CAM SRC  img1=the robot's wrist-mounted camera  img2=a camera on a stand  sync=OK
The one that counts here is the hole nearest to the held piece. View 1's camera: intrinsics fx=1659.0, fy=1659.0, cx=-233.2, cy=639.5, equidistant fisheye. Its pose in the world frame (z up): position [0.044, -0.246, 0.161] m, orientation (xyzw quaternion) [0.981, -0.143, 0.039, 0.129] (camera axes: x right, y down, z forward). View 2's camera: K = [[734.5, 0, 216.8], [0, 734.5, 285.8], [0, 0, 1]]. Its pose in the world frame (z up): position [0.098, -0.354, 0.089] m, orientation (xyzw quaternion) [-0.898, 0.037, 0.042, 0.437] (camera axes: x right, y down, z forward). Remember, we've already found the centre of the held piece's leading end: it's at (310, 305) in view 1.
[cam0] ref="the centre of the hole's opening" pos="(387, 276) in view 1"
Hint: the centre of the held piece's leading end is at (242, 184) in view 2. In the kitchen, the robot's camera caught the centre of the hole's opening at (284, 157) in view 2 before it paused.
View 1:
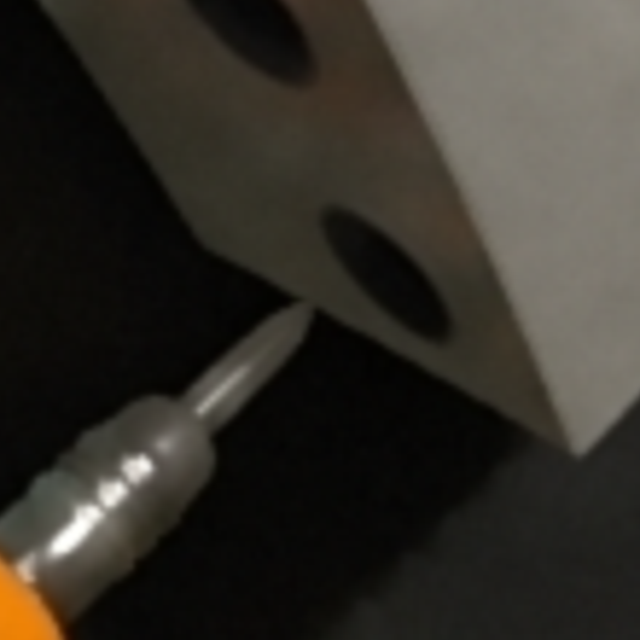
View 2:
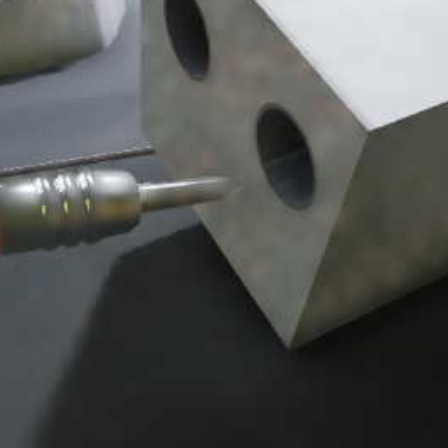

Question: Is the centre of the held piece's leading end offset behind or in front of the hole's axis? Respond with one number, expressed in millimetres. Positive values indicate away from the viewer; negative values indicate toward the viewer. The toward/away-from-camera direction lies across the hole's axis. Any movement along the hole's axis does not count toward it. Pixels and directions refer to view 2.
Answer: 3.0

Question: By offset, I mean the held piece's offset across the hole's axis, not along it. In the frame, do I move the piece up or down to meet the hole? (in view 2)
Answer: up

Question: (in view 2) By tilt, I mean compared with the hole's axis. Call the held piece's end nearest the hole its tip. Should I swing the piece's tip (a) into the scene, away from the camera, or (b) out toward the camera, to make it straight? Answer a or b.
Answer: b

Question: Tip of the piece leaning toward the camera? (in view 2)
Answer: No
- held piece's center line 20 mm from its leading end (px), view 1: (146, 464)
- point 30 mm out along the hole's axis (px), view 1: (124, 533)
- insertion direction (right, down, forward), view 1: [0.72, -0.69, -0.09]
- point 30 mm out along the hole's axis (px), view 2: (78, 236)
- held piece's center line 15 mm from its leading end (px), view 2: (139, 198)
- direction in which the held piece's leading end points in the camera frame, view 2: [0.90, -0.17, 0.39]
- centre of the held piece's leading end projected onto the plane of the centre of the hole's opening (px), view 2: (278, 171)
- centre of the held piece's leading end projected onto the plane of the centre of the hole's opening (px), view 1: (358, 258)
